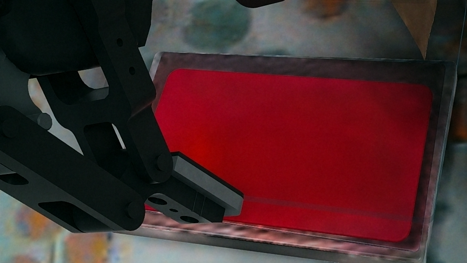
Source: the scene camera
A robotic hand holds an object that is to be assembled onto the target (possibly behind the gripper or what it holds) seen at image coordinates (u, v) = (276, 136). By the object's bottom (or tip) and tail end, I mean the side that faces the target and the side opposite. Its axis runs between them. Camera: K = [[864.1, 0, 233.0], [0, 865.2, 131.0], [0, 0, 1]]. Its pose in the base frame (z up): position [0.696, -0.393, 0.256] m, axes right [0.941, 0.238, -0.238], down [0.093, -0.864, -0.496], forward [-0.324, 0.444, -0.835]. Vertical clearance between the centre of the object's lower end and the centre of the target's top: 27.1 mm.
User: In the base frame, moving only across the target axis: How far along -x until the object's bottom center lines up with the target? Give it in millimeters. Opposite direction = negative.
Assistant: +4
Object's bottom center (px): (273,93)
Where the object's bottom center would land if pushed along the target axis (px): (287,130)
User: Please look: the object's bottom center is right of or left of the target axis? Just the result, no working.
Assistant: Right
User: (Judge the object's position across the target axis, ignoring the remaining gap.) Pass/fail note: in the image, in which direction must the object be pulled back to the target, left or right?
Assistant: Left
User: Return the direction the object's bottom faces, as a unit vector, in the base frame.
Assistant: [-0.05, 0.07, -1.00]
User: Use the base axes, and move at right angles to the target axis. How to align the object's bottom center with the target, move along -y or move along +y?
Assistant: -y
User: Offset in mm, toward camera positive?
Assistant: -1 mm
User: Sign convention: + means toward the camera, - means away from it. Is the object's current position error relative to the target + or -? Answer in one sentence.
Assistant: The error is -.
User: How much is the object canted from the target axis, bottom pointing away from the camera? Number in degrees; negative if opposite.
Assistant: +4.8
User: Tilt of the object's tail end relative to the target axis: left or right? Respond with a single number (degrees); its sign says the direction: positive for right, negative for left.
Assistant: +0.6
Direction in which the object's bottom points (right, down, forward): [0.21, 0.43, 0.88]
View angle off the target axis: 31.9°
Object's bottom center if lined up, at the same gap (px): (261,99)
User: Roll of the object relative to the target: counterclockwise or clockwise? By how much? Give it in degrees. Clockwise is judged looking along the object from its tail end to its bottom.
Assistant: 1.1° counterclockwise
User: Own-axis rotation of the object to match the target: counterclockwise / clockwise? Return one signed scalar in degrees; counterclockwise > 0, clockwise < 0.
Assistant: -1.1
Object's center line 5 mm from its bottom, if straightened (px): (271,85)
